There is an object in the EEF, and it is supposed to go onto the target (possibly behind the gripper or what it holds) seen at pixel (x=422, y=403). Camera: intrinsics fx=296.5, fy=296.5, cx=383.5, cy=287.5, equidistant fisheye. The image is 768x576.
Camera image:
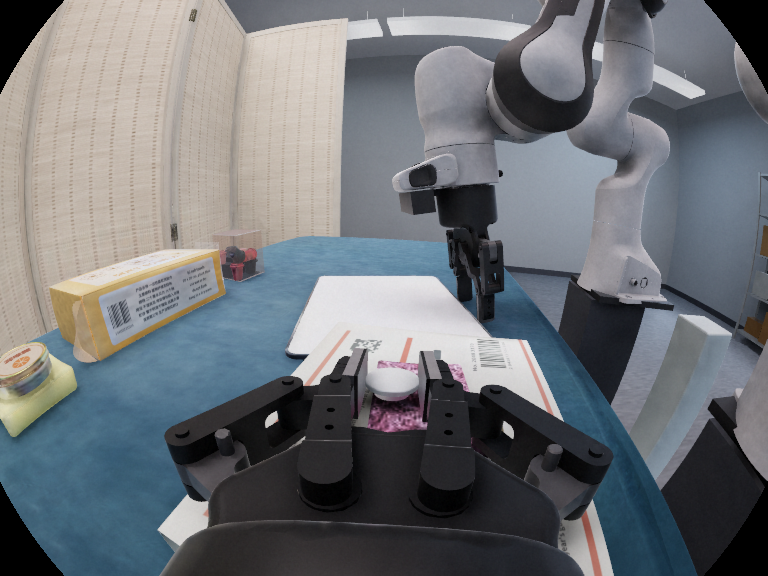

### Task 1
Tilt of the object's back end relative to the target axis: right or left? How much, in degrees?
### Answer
Left, 0.9 degrees

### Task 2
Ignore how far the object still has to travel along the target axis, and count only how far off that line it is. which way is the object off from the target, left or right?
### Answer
left

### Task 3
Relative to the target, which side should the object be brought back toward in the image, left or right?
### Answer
Right

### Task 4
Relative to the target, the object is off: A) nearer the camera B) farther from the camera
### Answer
B

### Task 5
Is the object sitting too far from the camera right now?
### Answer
Yes

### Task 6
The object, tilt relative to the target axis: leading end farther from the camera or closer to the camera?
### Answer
Closer

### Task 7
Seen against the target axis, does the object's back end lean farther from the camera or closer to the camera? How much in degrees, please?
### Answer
Farther, 8.0 degrees

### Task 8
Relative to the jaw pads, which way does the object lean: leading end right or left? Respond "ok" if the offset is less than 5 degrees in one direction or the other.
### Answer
ok

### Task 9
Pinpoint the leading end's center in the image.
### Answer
(391, 392)

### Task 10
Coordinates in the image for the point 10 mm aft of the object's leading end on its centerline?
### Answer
(392, 375)

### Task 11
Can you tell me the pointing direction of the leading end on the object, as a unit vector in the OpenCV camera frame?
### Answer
[-0.03, 0.99, 0.16]

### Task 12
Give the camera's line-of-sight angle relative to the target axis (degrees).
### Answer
51.1 degrees

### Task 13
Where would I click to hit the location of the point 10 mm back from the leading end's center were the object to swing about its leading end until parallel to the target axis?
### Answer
(392, 377)

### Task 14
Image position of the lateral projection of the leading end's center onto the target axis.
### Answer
(423, 398)

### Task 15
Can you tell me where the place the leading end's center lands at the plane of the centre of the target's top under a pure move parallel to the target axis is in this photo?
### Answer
(391, 396)
